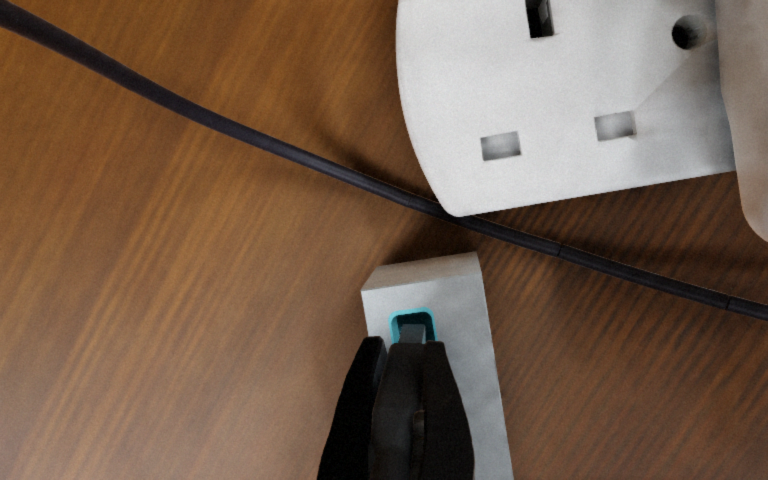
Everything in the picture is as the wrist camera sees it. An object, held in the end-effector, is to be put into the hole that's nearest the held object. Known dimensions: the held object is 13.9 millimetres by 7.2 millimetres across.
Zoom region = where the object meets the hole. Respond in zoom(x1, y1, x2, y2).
zoom(280, 200, 560, 480)
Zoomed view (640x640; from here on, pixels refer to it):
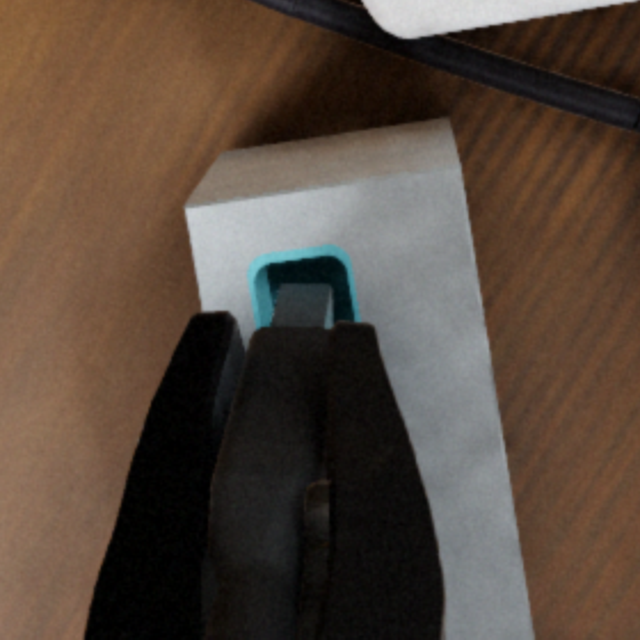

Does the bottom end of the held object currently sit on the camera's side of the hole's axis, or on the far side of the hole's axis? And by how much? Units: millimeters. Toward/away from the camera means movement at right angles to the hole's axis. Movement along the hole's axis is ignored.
0 mm

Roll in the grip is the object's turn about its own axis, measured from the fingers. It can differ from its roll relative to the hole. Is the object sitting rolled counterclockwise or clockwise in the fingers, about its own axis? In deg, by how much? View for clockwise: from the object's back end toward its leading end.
counterclockwise, 1.1°

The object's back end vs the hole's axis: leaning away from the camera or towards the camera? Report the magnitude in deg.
away, 9.7°

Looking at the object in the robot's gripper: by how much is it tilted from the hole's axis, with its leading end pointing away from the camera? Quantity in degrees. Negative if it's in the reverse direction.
-9.7

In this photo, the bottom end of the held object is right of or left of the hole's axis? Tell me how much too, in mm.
0 mm

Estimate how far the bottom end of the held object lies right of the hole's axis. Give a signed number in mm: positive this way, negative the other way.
0

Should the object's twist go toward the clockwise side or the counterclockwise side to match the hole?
counterclockwise

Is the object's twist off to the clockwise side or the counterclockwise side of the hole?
clockwise
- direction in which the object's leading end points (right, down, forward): [0.12, -0.28, 0.95]
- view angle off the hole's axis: 15.4°
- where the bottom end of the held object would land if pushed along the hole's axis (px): (308, 341)
